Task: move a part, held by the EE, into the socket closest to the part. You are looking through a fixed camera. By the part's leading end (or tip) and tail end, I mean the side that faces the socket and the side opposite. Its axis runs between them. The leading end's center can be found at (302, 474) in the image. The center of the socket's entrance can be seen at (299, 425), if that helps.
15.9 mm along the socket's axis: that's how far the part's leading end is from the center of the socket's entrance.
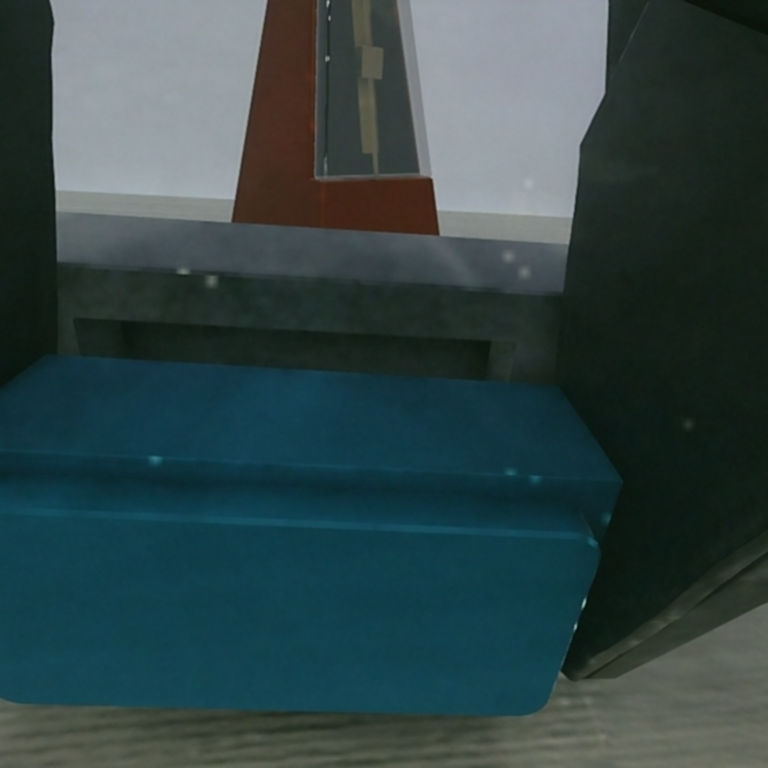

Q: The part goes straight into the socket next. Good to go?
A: No. Shift the part 1.9 mm left and 2.8 mm to the far side. Then slide it straight in.
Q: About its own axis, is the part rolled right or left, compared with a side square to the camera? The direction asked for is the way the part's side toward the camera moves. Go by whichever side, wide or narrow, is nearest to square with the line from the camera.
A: Left
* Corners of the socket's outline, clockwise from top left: (72, 317), (516, 341), (482, 513), (111, 498)
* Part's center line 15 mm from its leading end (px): (287, 557)
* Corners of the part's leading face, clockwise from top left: (32, 352), (560, 384), (512, 569), (80, 551)
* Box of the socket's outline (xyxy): [72, 317, 516, 513]
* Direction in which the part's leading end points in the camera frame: [-0.02, -0.46, 0.89]
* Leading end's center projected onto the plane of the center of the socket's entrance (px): (314, 413)
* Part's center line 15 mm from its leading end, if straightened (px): (286, 558)
